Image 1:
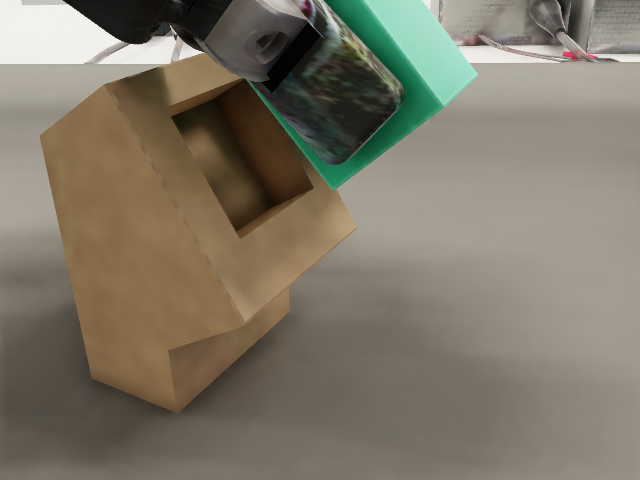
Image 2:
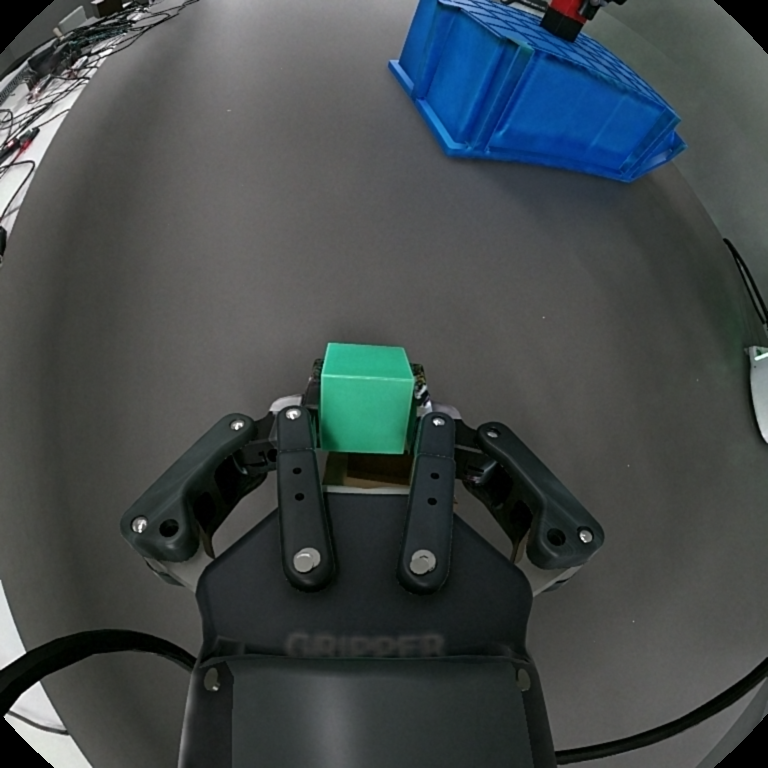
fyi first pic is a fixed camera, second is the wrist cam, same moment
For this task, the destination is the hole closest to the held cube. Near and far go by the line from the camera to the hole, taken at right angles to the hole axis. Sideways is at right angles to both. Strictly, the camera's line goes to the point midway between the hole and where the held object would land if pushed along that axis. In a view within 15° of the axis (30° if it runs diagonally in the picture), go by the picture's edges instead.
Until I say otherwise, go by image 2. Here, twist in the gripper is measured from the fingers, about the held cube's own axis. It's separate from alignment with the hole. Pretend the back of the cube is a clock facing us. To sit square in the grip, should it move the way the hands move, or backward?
It should move the way the hands move, 2°.
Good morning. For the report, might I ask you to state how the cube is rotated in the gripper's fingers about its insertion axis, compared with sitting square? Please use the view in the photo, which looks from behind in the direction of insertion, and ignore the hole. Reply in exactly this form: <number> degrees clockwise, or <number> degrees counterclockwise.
2 degrees counterclockwise
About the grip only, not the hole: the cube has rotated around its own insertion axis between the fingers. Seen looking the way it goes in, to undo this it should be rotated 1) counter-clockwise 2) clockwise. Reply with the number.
2
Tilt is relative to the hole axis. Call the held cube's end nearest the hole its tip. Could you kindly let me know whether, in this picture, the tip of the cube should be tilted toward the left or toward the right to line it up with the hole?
The tip should be tilted toward the left.
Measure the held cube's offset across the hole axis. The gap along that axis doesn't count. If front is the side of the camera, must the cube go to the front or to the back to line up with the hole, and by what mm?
To the back, 1.0 mm.
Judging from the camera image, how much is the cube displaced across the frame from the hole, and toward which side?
14.0 mm toward the left
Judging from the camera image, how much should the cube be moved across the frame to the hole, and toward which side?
14.0 mm toward the right
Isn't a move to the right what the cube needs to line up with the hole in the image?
Yes
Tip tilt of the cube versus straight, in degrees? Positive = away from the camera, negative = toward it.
+11°
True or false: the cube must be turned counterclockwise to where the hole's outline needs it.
False
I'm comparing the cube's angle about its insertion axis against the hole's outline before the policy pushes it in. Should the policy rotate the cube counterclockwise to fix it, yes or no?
No.
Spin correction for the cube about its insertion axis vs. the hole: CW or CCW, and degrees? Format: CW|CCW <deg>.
CW 2
